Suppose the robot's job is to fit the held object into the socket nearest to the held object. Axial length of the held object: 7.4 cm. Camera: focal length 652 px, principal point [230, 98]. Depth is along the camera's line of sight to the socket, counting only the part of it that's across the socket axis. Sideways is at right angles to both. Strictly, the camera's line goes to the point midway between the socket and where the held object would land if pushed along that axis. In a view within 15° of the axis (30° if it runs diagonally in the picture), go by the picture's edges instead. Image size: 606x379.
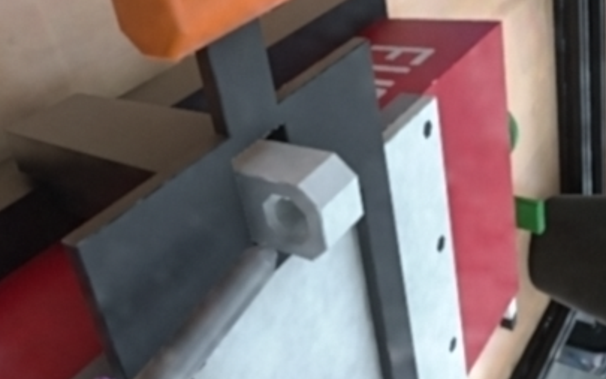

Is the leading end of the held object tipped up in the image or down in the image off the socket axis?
Up
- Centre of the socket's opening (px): [287, 220]
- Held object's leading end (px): [270, 248]
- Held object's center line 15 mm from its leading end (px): [218, 312]
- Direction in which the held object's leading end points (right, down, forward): [0.58, -0.51, 0.64]
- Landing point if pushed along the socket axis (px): [295, 225]
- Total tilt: 7°
